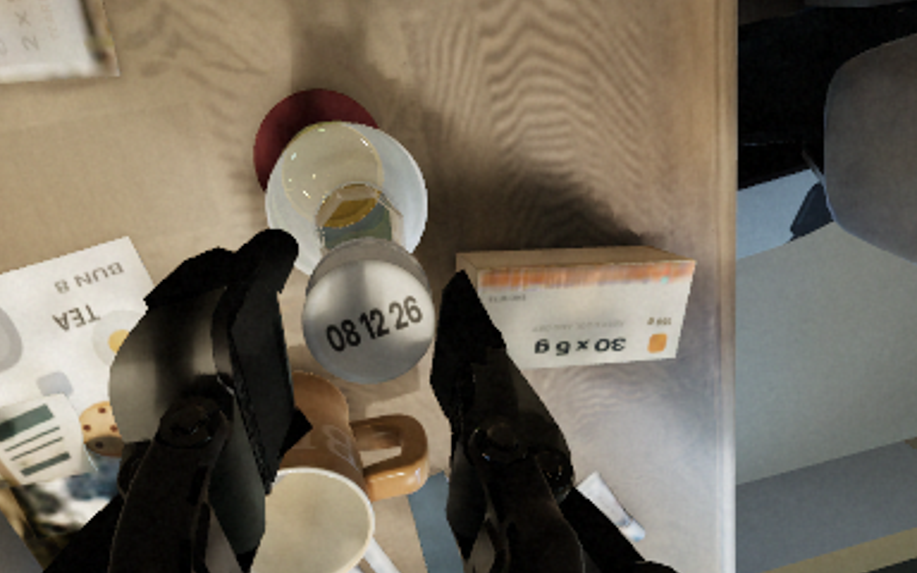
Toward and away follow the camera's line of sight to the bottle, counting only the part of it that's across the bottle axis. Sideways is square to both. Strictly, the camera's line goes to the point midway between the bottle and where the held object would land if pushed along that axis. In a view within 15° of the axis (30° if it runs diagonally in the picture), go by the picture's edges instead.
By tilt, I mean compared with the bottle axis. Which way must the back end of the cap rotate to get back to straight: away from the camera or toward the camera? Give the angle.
Away from the camera, 3°

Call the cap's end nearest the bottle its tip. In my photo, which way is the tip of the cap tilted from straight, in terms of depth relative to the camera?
Away from the camera

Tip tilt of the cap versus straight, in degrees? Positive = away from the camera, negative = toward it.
+3°

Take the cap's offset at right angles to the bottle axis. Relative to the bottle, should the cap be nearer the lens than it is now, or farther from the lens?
Nearer

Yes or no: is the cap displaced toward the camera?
No

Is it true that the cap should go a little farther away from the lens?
No

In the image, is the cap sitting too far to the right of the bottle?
No

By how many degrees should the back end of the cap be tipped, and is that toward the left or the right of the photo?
6°, toward the right.

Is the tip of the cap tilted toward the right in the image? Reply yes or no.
yes
